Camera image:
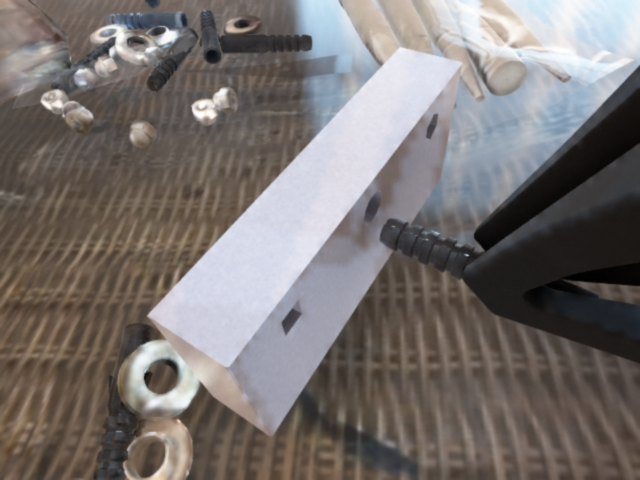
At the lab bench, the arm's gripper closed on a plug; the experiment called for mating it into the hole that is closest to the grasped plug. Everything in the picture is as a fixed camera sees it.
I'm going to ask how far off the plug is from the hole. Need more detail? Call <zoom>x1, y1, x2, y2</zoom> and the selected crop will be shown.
<zoom>330, 120, 510, 300</zoom>
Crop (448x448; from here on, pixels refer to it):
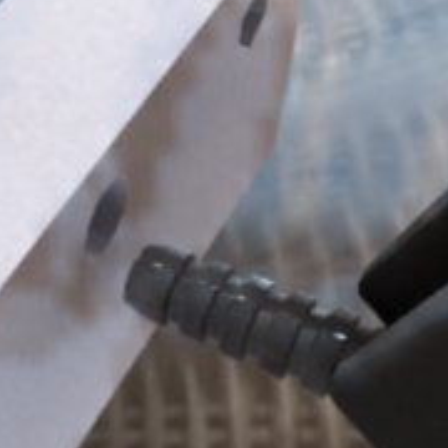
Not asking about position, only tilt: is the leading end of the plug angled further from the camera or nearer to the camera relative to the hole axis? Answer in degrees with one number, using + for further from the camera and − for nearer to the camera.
0
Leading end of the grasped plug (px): (135, 273)
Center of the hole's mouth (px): (106, 218)
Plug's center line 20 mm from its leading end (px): (307, 343)
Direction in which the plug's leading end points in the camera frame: [-0.84, -0.38, 0.39]
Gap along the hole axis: 5.6 mm
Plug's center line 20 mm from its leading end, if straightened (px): (306, 345)
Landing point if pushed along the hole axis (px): (91, 254)
